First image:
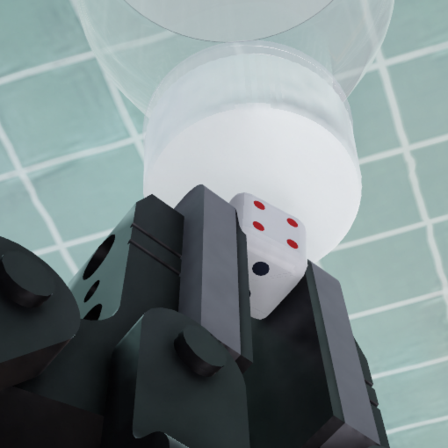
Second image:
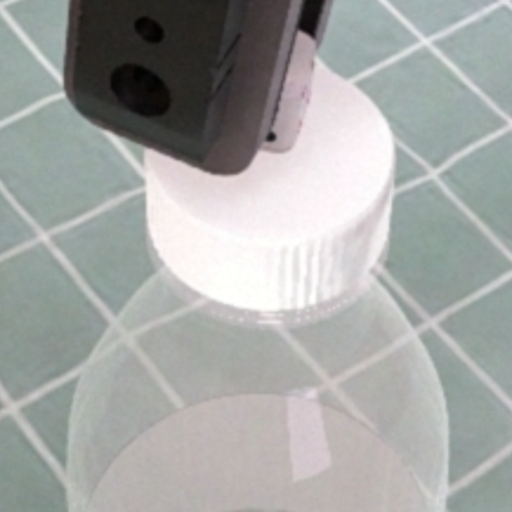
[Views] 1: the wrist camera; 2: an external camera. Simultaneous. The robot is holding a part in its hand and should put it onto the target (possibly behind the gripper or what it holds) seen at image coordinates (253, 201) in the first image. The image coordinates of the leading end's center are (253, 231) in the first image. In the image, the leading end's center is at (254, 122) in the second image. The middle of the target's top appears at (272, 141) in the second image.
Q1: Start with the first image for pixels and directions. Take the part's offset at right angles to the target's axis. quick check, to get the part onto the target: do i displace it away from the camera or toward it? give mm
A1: toward the camera, 2.3 mm

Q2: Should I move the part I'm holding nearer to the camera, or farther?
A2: I should move it nearer.

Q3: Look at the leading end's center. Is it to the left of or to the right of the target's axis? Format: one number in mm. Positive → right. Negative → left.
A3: -0.3

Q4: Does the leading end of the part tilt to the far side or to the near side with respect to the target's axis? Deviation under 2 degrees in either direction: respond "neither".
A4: Far side

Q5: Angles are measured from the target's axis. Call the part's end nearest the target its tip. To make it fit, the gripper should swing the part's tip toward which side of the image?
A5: Left

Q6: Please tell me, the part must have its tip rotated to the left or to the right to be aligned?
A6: To the left.

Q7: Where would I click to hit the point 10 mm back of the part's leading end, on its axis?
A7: (251, 274)

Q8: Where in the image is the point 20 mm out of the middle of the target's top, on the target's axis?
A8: (261, 296)

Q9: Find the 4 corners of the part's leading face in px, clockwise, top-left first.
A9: (239, 182), (311, 220), (267, 278), (197, 242)

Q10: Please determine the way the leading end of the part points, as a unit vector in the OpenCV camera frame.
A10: [0.03, -0.53, 0.85]

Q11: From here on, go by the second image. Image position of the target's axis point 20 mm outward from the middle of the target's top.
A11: (276, 17)

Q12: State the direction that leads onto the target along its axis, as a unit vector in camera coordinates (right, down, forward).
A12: [-0.14, 0.57, 0.81]

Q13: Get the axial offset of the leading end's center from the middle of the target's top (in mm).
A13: 3.9

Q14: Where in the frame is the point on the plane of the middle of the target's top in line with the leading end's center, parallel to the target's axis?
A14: (253, 144)

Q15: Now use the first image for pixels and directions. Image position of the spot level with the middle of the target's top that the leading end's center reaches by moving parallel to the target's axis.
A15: (252, 214)
